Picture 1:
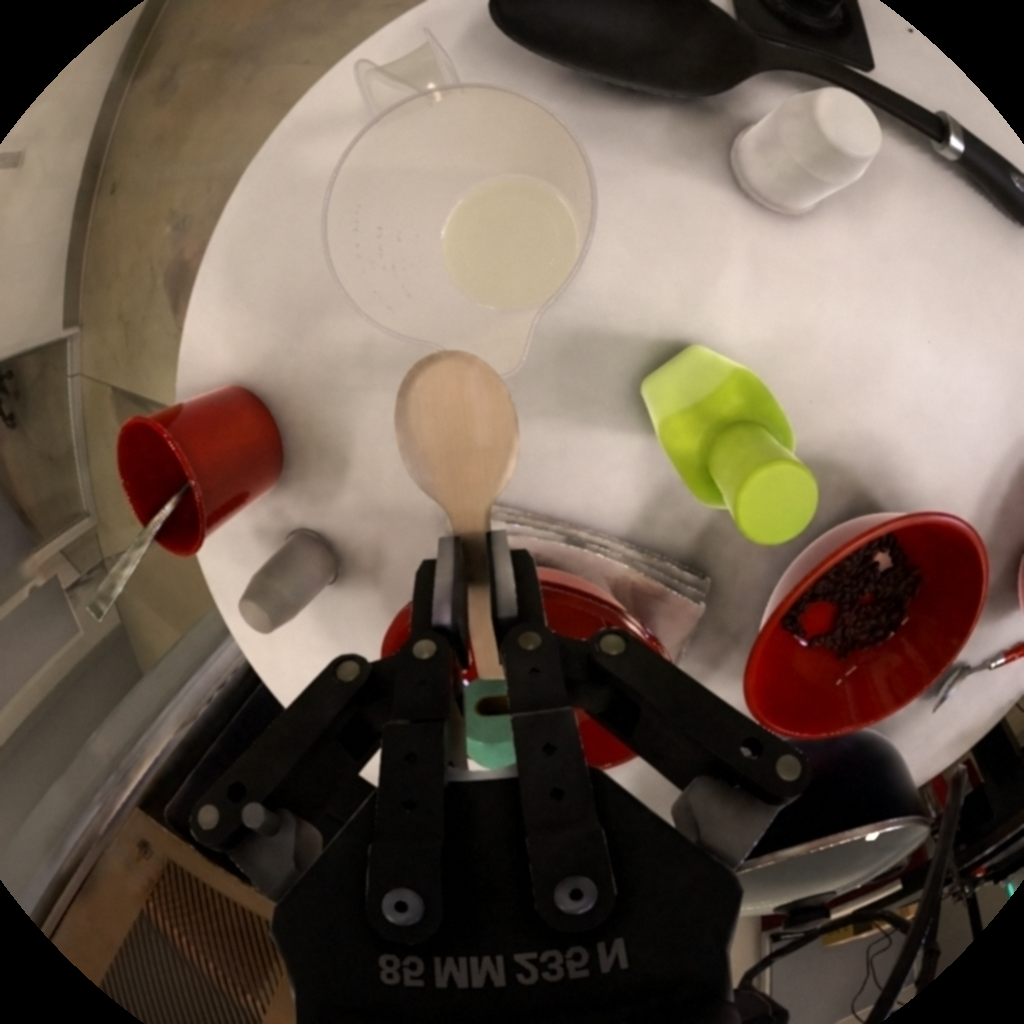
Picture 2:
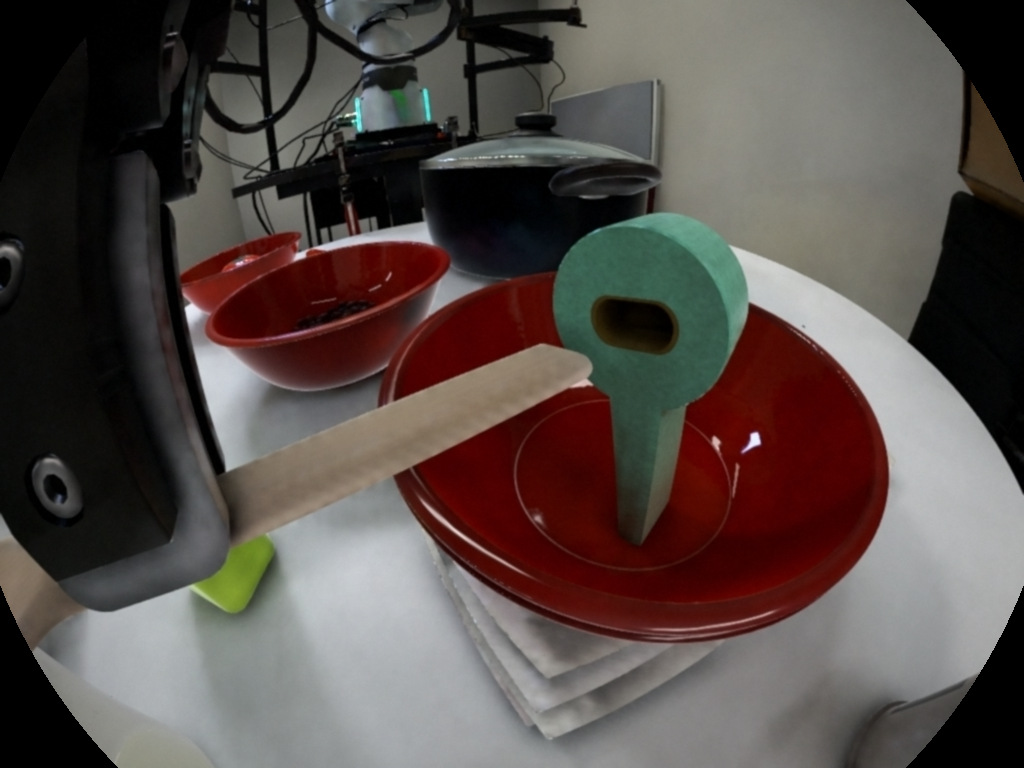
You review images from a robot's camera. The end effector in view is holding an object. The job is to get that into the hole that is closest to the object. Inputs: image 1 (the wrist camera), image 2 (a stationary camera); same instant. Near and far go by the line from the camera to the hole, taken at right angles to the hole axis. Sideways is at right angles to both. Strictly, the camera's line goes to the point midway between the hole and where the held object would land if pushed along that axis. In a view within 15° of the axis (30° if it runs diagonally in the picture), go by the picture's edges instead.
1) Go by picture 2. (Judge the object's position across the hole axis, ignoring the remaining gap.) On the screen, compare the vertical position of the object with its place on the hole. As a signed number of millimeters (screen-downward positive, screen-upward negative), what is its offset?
-3 mm
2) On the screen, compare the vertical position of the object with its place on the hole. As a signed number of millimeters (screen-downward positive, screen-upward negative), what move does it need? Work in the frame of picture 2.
+3 mm
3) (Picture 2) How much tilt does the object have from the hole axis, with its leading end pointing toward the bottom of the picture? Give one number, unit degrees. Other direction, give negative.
10
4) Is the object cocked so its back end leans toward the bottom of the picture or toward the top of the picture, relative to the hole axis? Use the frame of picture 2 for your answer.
up
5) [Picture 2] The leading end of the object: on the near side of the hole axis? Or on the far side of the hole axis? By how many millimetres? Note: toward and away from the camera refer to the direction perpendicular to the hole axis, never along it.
1 mm to the far side
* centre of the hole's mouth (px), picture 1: (497, 705)
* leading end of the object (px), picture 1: (494, 676)
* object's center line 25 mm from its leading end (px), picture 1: (488, 638)
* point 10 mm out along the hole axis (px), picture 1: (493, 691)
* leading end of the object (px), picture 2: (565, 359)
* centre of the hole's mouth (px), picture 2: (632, 324)
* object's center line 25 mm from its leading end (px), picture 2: (445, 411)
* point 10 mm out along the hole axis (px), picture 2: (611, 342)
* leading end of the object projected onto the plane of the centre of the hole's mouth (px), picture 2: (620, 317)
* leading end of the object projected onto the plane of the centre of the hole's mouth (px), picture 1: (503, 707)
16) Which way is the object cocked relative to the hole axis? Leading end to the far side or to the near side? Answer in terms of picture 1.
far side
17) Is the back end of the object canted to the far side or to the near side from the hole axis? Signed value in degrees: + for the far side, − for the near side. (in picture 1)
-9
